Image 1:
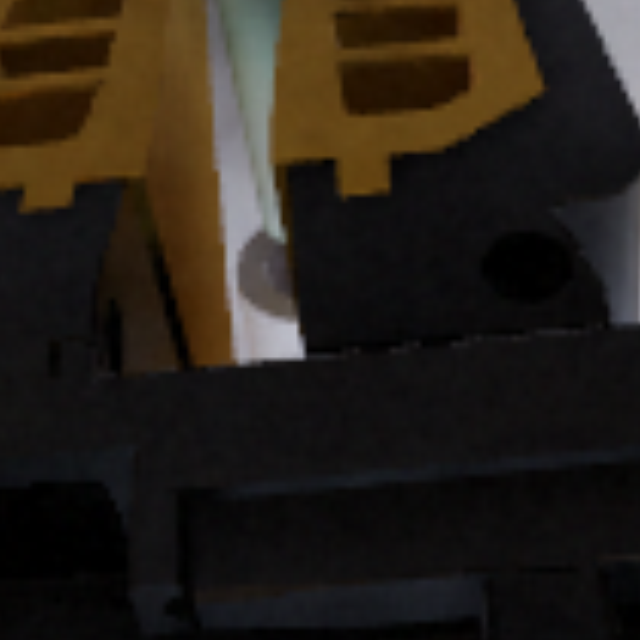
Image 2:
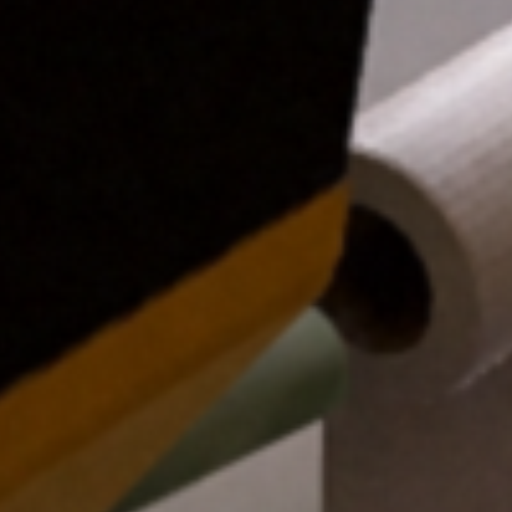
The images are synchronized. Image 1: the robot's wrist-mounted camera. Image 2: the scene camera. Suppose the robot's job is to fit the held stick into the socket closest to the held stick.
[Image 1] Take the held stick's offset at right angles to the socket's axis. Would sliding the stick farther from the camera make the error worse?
Yes

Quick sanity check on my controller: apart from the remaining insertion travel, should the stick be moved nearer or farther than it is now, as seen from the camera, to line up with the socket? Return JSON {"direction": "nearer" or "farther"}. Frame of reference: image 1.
{"direction": "nearer"}

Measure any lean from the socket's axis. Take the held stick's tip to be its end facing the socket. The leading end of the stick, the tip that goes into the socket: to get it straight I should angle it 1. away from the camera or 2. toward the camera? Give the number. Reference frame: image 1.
2

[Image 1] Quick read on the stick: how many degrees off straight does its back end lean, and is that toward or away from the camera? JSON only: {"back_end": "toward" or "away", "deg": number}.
{"back_end": "toward", "deg": 6.2}

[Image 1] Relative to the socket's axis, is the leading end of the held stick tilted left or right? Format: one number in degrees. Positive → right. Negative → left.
0.9

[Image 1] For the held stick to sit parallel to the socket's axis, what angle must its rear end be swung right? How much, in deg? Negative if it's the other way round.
0.9

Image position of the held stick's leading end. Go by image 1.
[293, 215]

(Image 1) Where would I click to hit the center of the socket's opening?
[304, 265]

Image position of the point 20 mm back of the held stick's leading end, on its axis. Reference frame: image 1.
[276, 122]

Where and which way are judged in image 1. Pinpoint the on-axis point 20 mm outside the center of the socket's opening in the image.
[289, 163]

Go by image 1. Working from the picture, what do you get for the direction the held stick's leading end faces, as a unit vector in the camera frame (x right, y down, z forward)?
[0.10, 0.60, 0.79]

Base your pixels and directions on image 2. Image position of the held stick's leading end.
[298, 359]

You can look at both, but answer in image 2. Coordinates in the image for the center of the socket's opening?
[366, 279]

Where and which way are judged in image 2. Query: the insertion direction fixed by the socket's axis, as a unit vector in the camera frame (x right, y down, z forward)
[0.68, -0.45, 0.57]

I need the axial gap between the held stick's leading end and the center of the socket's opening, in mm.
7.9

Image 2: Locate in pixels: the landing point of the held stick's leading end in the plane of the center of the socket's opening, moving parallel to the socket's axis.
[376, 308]

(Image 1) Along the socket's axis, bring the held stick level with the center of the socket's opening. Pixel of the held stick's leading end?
[299, 254]
